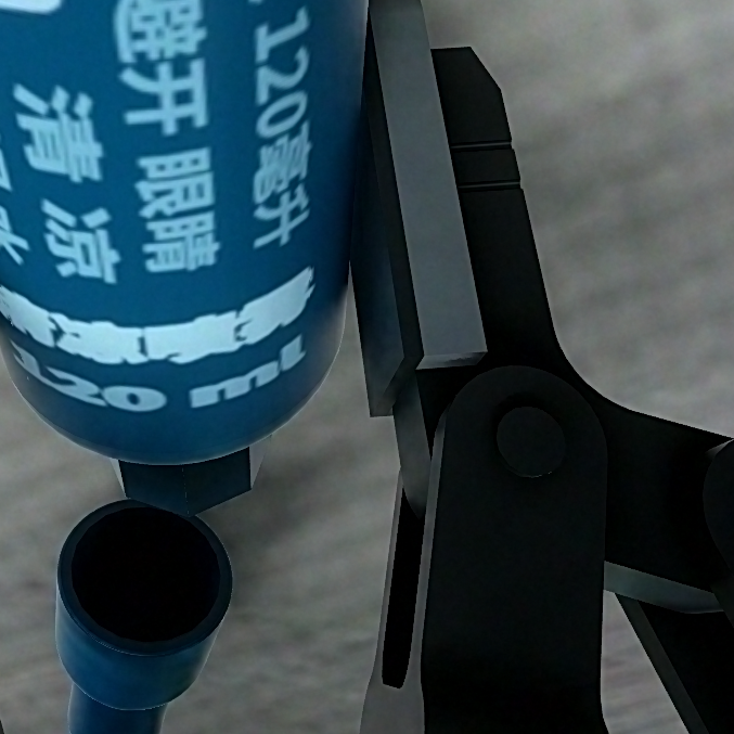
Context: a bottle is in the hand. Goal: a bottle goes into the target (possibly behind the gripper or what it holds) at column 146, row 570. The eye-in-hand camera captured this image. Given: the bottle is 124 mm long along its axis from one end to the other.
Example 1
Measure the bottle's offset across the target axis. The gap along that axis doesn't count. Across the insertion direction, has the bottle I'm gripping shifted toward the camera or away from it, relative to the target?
It has shifted toward the camera.

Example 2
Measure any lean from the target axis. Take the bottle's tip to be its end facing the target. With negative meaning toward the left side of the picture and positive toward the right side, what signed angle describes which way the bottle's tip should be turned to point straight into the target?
-11°

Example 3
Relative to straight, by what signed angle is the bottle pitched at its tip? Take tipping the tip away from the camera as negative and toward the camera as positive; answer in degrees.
-11°

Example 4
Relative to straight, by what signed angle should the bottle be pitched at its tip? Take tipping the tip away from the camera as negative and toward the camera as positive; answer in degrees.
+11°

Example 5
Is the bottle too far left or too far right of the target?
right

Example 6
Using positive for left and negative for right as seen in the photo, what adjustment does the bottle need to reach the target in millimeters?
+2 mm

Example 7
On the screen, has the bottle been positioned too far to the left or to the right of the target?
It has been positioned too far to the right.
